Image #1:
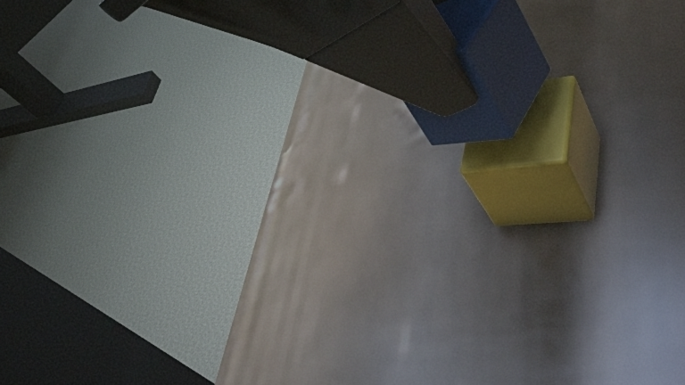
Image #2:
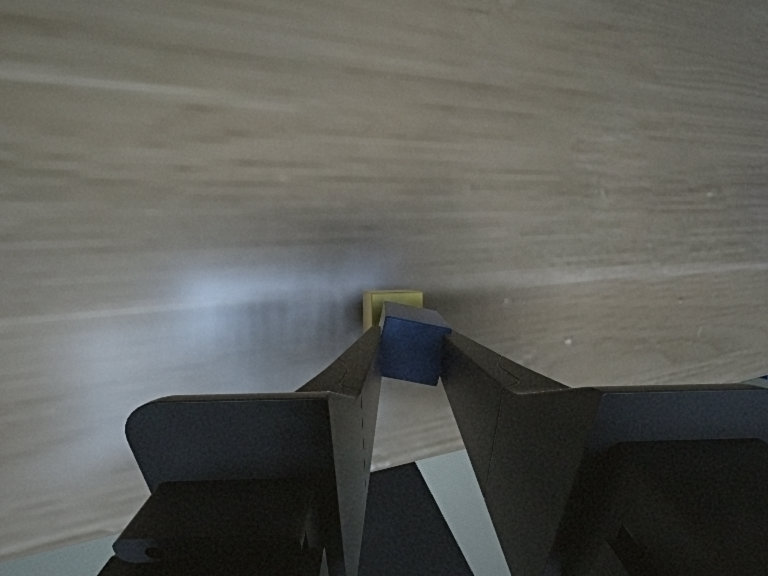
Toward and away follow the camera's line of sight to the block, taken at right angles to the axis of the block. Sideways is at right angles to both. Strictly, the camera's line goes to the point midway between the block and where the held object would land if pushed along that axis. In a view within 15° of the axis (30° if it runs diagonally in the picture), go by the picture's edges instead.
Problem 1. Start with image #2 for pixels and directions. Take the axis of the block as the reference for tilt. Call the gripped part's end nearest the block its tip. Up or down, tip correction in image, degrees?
Down 14°

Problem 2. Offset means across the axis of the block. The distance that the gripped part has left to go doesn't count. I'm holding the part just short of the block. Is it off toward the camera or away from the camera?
It's off away from the camera.

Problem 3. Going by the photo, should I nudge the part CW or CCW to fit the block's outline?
Nudge it 12° CCW.

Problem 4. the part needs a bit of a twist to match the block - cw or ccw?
ccw

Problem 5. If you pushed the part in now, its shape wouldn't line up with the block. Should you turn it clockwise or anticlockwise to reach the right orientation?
Turn it anticlockwise.

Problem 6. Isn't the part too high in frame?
No

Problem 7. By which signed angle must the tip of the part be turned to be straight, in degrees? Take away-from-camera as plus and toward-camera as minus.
-7°

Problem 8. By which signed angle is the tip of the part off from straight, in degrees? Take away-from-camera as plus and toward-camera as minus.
+7°

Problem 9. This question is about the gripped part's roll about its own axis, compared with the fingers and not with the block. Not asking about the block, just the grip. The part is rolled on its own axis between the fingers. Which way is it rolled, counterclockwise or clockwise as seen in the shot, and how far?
Clockwise, 13°

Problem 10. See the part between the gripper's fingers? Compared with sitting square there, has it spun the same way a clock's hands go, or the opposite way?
It has spun the same way as a clock's hands, by 13°.

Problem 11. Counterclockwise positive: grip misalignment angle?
-13°
